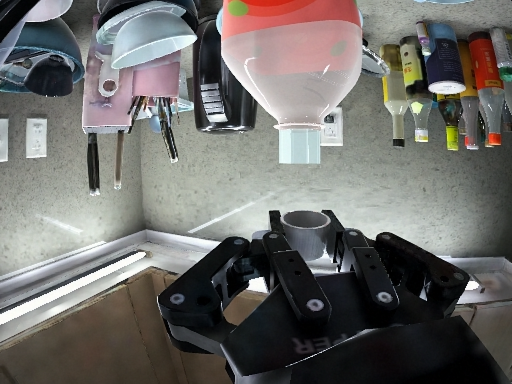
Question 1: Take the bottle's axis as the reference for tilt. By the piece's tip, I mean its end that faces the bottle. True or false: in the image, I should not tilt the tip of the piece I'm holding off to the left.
False
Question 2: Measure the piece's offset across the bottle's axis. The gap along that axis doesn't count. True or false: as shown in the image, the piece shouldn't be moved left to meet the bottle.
False
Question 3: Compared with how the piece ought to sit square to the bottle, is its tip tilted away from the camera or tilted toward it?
Toward it
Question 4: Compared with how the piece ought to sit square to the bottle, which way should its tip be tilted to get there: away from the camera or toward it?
Away from the camera
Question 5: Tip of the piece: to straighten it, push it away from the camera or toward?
Away
